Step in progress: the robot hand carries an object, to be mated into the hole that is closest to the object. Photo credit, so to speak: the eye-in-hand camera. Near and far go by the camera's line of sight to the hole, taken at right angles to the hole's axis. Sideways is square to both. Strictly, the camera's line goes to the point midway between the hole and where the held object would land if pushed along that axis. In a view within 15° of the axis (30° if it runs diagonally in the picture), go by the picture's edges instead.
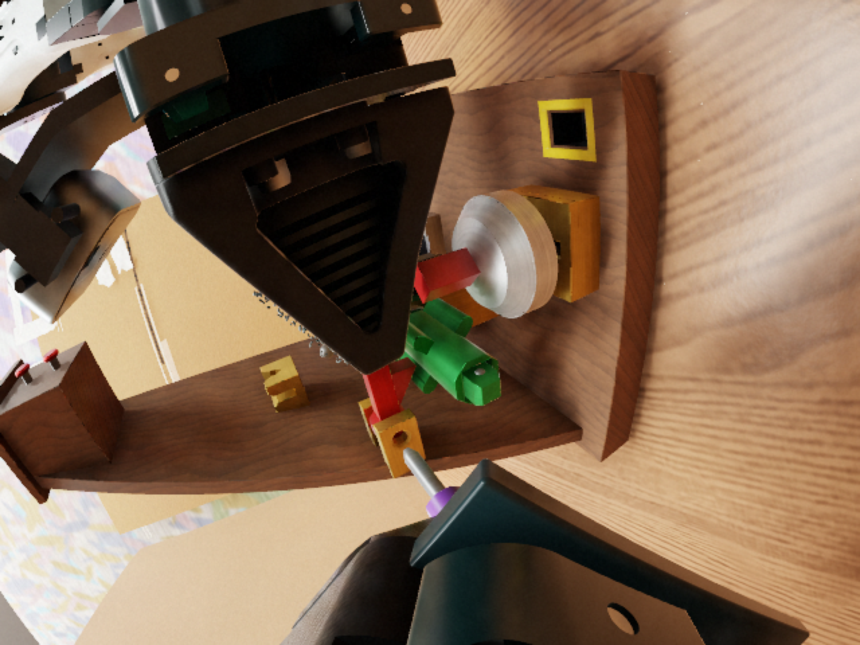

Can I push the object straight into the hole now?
No. Tilt the object's tail end 7° to the near side, pivoting on its leading end. Move the object 1 mm right and 6 mm to the far side. Then push it straight in.
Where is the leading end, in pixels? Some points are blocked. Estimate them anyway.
(406, 450)
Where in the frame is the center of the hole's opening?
(401, 438)
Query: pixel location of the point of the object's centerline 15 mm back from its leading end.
(427, 478)
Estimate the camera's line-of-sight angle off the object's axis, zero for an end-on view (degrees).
54°
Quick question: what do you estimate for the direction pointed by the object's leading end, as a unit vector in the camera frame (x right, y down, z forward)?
[-0.51, -0.45, 0.73]
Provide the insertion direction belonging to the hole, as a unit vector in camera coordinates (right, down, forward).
[-0.48, -0.35, 0.81]
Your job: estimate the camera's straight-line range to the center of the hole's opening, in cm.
15.8 cm
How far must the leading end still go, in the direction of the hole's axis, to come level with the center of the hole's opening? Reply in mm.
12 mm
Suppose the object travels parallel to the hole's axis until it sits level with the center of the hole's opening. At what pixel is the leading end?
(392, 431)
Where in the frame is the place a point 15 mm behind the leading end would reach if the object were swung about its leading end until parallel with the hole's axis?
(426, 476)
